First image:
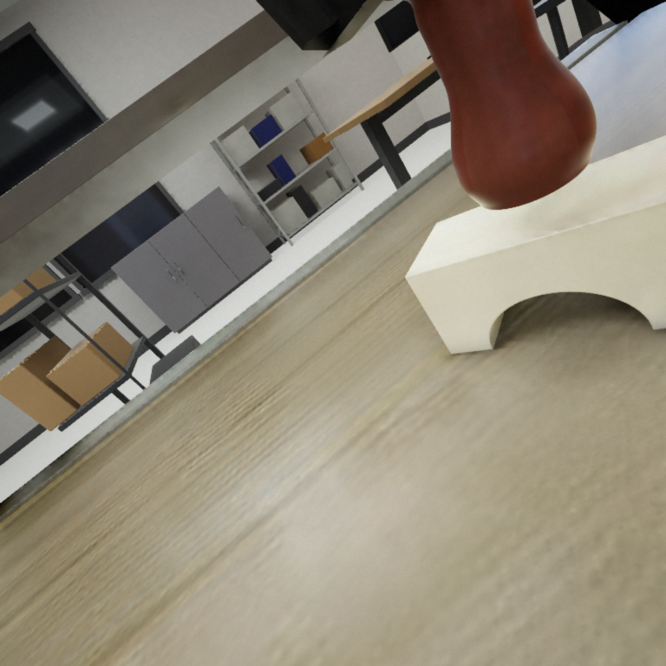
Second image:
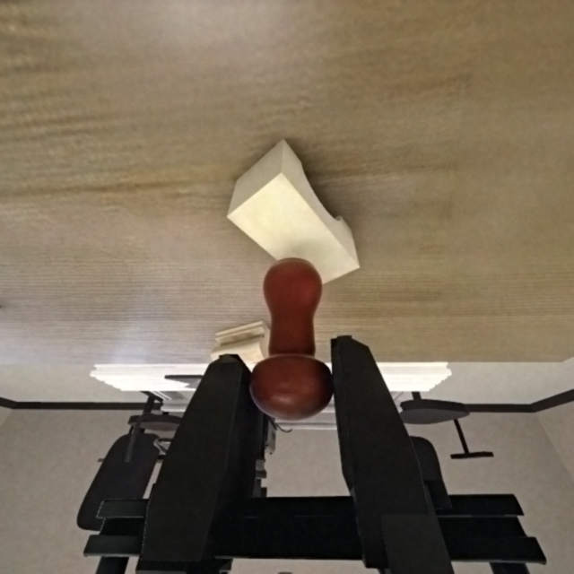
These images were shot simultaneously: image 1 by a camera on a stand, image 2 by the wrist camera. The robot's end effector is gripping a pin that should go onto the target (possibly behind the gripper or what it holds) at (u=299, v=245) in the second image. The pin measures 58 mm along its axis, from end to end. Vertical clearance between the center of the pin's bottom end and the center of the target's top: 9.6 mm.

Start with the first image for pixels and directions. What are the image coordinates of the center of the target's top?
(530, 209)
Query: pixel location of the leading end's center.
(531, 179)
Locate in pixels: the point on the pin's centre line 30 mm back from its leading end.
(477, 27)
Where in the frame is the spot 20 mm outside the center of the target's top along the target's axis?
(498, 131)
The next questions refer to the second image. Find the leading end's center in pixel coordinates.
(292, 273)
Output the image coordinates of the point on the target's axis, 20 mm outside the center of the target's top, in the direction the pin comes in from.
(300, 279)
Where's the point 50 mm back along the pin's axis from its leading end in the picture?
(291, 391)
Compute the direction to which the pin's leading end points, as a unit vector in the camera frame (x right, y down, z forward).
[0.02, -0.82, 0.58]
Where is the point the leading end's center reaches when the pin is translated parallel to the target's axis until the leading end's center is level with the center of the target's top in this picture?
(292, 258)
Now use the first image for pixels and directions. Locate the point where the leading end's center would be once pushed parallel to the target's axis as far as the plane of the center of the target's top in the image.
(547, 218)
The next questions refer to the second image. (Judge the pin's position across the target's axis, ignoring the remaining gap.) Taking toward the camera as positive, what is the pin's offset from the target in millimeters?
-8.1 mm
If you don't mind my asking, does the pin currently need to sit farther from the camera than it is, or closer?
closer
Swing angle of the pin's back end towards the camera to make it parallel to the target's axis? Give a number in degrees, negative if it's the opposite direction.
3
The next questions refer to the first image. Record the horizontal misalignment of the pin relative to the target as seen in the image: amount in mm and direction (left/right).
2.4 mm right
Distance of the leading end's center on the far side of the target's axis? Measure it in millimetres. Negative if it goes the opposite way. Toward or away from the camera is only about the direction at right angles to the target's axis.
-8.4
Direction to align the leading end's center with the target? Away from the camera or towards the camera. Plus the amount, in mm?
away, 8.4 mm
